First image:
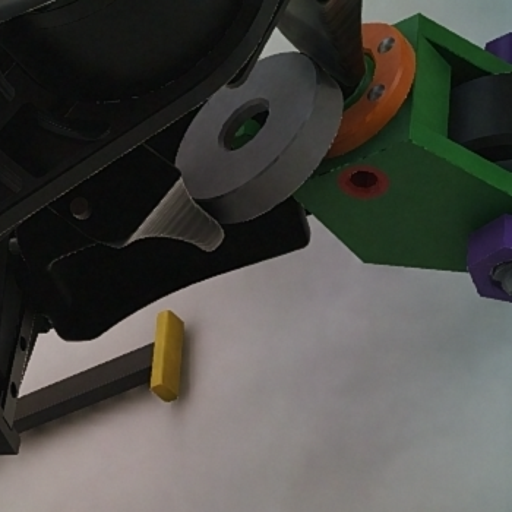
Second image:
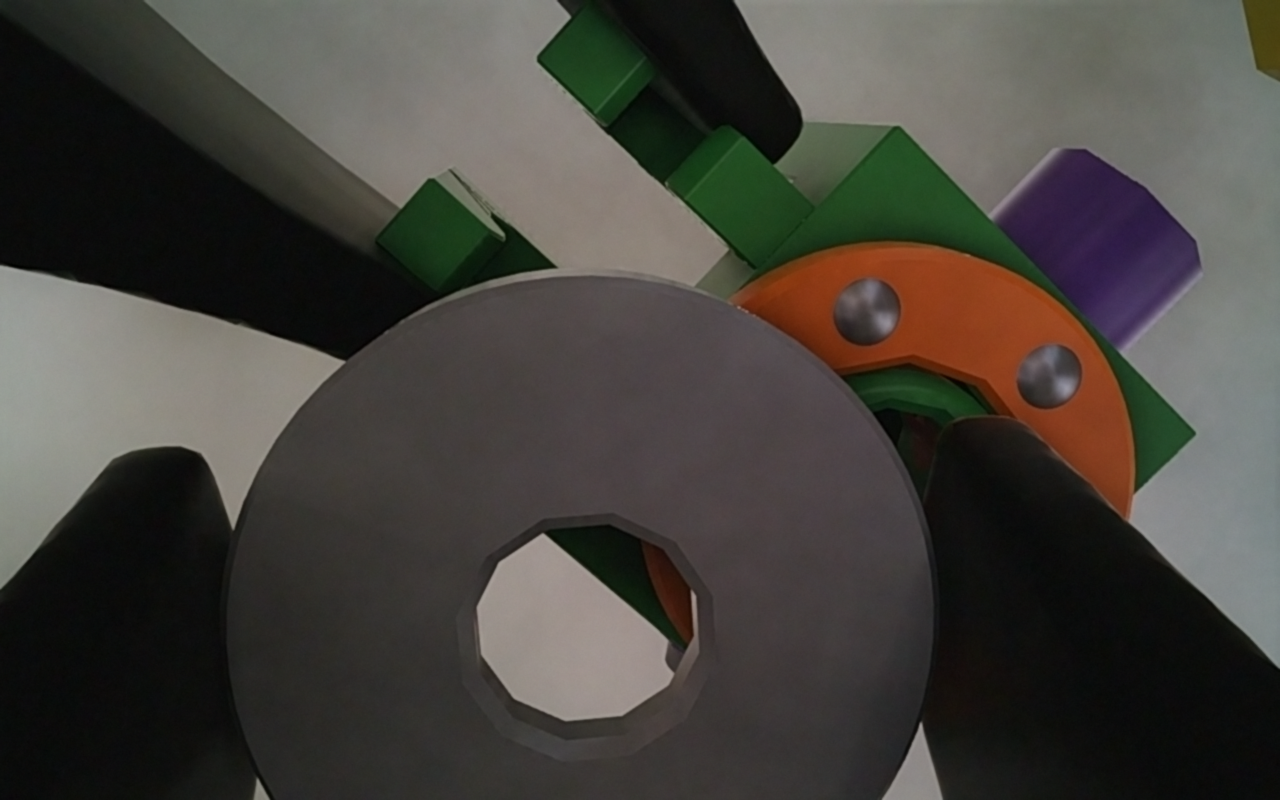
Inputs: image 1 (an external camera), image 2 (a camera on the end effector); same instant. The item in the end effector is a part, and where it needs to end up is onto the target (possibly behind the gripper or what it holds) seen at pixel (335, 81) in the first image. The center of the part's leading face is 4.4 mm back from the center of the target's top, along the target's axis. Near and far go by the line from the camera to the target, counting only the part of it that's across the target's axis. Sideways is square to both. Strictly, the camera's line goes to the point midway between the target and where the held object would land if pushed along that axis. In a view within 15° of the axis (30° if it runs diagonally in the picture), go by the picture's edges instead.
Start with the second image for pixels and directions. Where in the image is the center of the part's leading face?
(583, 587)
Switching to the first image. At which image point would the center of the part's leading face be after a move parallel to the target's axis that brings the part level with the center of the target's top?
(280, 159)
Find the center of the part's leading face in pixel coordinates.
(269, 149)
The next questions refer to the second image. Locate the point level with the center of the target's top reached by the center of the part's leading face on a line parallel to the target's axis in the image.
(582, 565)
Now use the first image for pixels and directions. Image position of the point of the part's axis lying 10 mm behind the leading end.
(244, 125)
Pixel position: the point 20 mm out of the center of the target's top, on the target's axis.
(289, 33)
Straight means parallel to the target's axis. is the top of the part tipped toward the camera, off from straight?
no
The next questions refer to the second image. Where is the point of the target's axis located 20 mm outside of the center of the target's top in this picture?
(990, 609)
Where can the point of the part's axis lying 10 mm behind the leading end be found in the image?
(587, 636)
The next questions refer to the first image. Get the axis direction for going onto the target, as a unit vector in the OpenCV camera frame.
[0.66, 0.53, 0.53]
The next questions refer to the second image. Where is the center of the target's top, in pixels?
(896, 505)
